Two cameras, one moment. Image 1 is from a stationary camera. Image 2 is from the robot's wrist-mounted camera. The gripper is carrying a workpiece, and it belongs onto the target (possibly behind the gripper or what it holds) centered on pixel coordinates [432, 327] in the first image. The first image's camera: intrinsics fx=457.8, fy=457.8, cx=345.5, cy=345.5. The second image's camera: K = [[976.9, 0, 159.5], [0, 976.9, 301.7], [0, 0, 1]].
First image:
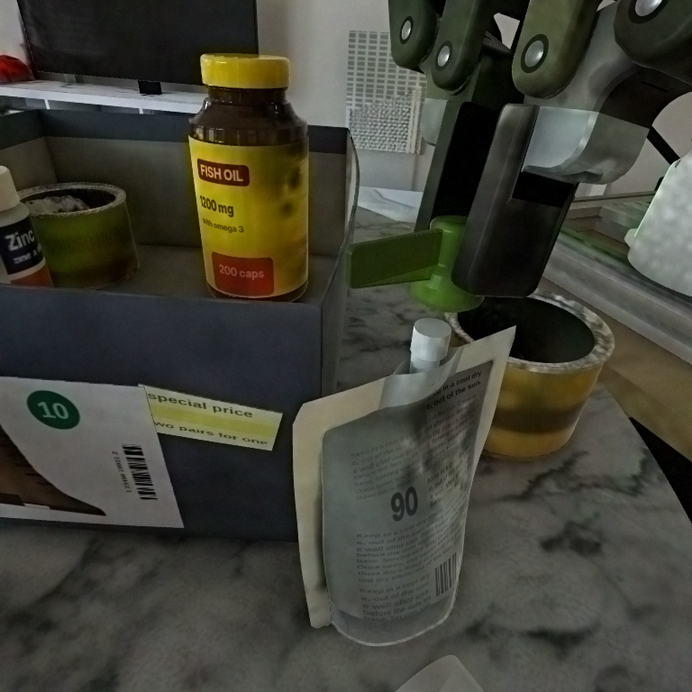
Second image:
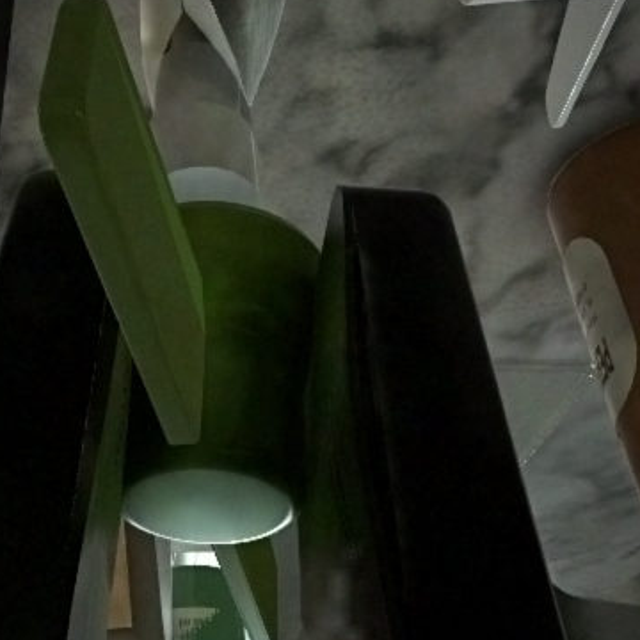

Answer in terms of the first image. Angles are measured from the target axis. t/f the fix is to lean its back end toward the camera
true
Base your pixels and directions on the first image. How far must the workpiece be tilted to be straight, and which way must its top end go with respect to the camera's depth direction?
4.5 degrees, top end toward the camera
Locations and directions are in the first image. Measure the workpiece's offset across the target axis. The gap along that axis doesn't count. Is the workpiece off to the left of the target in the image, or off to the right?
It's off to the right.
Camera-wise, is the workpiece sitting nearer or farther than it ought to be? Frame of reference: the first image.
farther
